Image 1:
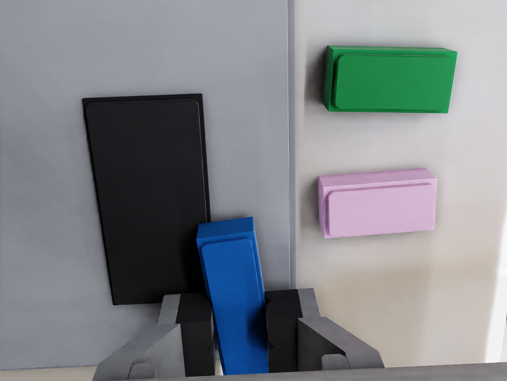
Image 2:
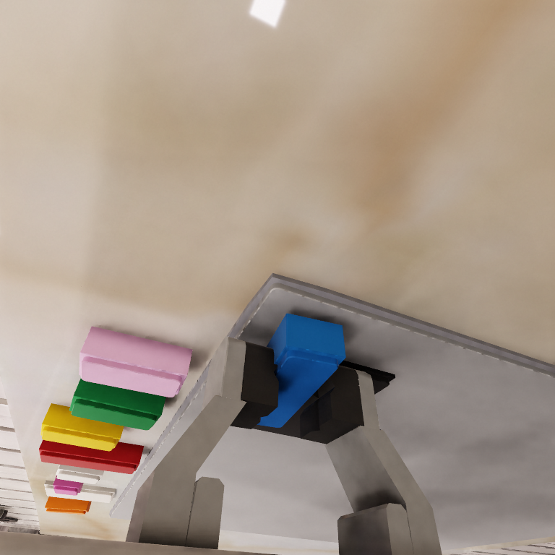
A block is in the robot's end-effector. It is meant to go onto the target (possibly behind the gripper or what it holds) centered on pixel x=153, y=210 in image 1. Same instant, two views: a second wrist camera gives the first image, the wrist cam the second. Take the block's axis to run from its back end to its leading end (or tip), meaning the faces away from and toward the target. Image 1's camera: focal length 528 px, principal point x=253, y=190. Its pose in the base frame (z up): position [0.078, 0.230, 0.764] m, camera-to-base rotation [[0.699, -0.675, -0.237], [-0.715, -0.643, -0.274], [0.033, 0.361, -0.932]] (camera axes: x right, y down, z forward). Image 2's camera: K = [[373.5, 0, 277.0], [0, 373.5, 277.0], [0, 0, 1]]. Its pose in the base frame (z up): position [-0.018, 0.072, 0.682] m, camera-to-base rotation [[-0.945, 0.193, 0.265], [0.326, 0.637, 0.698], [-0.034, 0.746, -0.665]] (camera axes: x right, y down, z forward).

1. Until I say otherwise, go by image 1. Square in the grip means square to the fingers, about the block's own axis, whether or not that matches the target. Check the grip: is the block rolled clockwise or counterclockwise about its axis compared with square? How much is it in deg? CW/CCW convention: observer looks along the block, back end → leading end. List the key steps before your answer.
Across its leading end, its midline runs from x=212, y=295 to x=264, y=288
Square in the fingers, that would run from x=212, y=292 to x=264, y=290
So it's rolled about 6° counterclockwise
Final answer: Counterclockwise, 6 degrees
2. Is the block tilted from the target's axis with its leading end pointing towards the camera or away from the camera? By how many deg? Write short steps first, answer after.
If it were straight, the block would be seen about 32° from end-on
It's seen about 32° from end-on
Its back end leans 32 - 32 = 0°
Final answer: 0 degrees
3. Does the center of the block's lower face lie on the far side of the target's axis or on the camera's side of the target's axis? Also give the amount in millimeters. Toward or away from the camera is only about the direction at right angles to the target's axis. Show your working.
Image 1: leading end at x=238, y=291, target at x=153, y=210
Image 2: leading end at x=284, y=362, target at x=308, y=408
Let g be the gap along the axis, d the offset away from image 1's camera, and s the offset to the right in image 1
s ≈ 28.0 mm
In image 1 it looks 14.7 mm out along the axis: 0.42 g + 0.89 d - 0.2 s = 14.7
In image 2 it looks -13.3 mm out along the axis: 0.92 g - 0.29 d - 0.25 s = -13.3
Solving: g = 0.3 mm, d = 22.7 mm
Final answer: Far side, 22.7 mm
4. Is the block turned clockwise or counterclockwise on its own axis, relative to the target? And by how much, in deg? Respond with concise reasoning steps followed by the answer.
Across its leading end, its midline runs from x=212, y=295 to x=264, y=288
Matched to the target, that would run from x=212, y=292 to x=264, y=290
So it's rolled about 6° counterclockwise
Final answer: Counterclockwise, 6 degrees
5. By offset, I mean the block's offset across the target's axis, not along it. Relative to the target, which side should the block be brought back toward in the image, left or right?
Left
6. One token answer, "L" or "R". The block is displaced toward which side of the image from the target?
R
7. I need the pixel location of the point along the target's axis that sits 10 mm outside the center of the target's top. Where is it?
x=147, y=225
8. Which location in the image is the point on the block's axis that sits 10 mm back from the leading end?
x=238, y=310
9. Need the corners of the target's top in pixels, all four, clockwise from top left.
x=83, y=103, x=198, y=99, x=212, y=301, x=113, y=306
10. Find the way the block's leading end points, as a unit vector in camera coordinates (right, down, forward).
[-0.02, -0.37, 0.93]
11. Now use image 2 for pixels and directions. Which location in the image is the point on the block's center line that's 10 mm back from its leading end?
x=284, y=393
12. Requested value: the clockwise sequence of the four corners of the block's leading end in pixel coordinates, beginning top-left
x=286, y=313, x=342, y=325, x=283, y=397, x=240, y=390
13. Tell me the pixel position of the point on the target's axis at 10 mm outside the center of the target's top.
x=308, y=435
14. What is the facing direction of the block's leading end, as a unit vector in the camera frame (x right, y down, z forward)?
[0.02, -0.75, 0.67]
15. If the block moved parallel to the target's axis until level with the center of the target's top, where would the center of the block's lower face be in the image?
x=284, y=361
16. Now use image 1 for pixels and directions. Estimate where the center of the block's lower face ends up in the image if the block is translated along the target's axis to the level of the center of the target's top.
x=238, y=291
